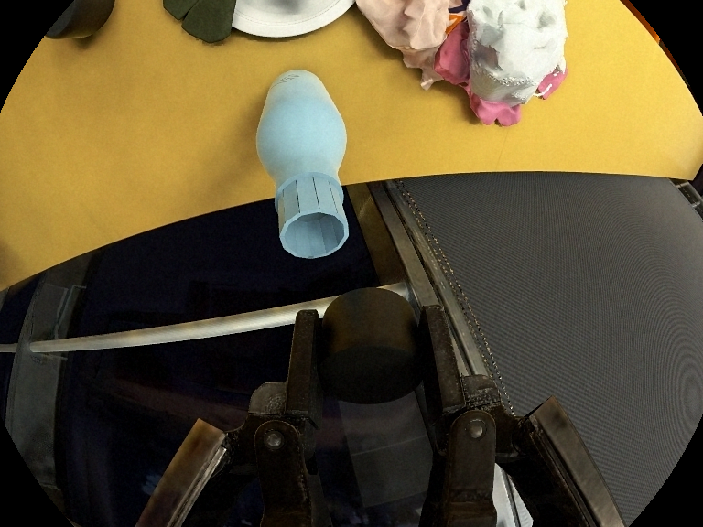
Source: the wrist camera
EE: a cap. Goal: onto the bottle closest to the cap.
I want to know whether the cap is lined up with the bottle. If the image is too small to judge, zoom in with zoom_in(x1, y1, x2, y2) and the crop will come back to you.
zoom_in(200, 150, 450, 400)
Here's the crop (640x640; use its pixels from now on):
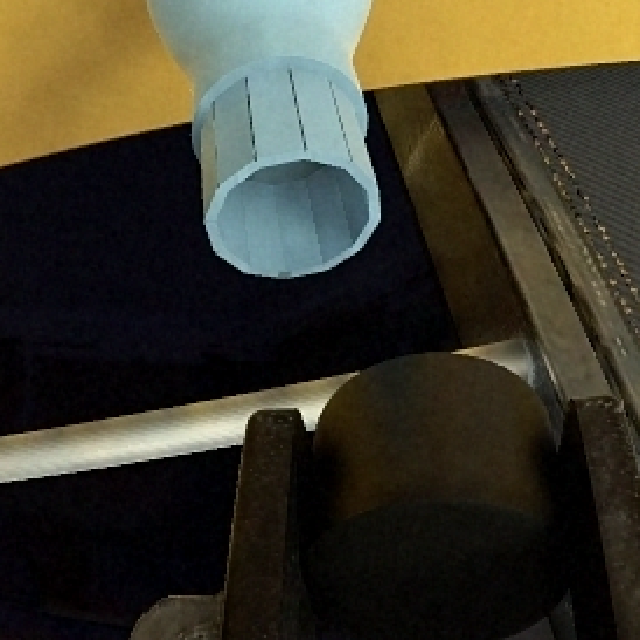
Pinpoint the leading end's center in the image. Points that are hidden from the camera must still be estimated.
x=433, y=447
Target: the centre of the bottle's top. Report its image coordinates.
x=294, y=220
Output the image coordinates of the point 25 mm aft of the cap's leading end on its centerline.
x=438, y=577
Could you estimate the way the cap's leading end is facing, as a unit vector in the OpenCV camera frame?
[0.02, -0.51, 0.86]
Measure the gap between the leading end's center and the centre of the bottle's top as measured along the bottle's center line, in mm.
42.2 mm
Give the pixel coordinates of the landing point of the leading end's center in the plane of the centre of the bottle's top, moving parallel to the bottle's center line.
x=377, y=248
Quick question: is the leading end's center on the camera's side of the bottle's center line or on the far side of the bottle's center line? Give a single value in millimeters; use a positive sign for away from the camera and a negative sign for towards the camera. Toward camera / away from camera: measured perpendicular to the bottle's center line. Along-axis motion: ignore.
12.7
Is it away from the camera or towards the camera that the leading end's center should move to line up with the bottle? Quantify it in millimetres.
towards, 12.7 mm
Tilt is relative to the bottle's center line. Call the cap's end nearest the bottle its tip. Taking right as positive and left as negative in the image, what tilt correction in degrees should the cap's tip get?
-11°
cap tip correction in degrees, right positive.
-11
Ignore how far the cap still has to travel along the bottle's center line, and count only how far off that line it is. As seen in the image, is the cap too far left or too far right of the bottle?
Too far right
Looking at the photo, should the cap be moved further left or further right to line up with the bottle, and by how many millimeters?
Further left, 13.7 mm
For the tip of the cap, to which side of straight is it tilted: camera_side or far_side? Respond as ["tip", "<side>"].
["tip", "far_side"]
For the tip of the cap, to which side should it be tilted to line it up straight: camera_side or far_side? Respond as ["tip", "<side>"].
["tip", "camera_side"]
